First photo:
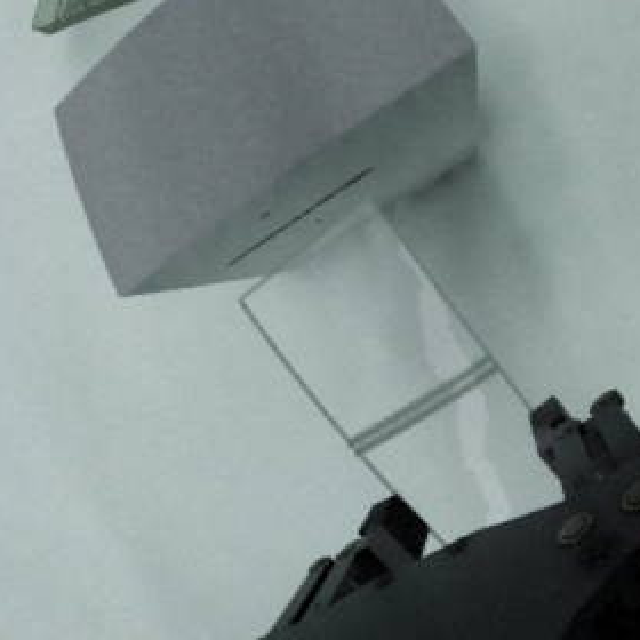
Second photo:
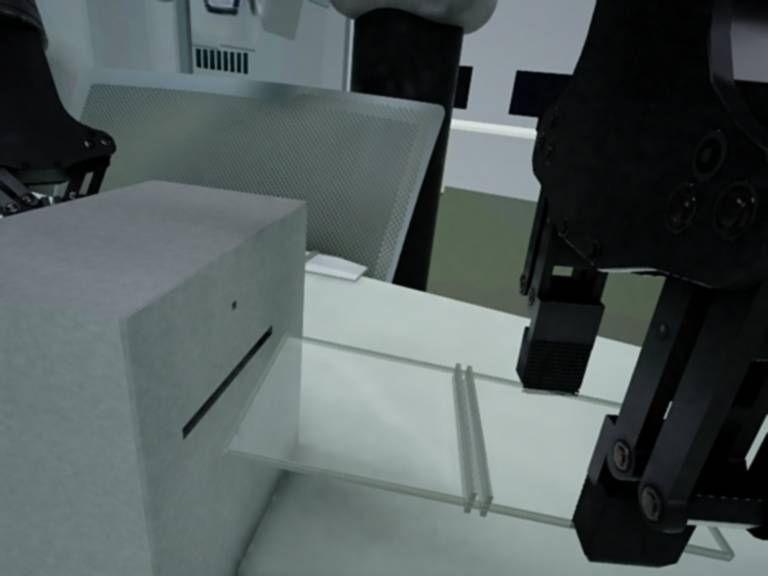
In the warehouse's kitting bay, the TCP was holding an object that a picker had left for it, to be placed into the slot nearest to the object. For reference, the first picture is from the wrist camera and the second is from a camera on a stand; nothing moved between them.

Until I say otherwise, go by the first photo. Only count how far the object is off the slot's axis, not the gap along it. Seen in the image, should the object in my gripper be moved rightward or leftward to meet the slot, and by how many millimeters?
Rightward, 3.6 mm
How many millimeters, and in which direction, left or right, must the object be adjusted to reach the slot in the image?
3.6 mm, right
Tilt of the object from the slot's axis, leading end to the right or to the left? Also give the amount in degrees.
6° left
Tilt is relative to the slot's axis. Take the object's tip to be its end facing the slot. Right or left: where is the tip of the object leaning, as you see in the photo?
left
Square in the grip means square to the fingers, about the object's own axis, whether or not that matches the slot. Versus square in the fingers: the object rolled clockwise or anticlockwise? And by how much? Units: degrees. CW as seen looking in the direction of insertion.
1° anticlockwise
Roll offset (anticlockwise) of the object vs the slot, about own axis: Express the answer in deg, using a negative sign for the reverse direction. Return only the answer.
2
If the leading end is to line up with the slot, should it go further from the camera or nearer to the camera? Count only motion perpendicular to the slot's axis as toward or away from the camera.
Nearer
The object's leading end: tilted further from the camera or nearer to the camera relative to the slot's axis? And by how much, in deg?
4° nearer
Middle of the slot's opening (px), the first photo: (296, 219)
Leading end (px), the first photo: (299, 250)
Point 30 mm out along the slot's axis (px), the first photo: (353, 316)
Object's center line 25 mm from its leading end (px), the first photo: (355, 325)
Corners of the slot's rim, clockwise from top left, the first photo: (225, 266), (372, 166), (374, 168), (230, 265)
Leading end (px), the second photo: (258, 382)
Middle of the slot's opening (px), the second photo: (236, 371)
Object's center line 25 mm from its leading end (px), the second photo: (355, 402)
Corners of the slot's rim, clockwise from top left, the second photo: (272, 324), (272, 333), (183, 440), (182, 428)
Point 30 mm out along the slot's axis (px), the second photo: (347, 391)
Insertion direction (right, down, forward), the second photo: [-0.98, -0.15, 0.11]
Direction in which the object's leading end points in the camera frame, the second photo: [-0.98, -0.21, -0.01]
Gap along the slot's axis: 7.7 mm
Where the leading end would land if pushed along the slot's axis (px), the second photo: (229, 377)
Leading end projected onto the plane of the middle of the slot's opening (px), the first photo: (285, 226)
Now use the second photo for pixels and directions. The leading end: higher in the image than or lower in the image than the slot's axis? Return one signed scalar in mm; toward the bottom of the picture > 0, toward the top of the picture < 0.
1.7
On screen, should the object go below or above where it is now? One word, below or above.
above
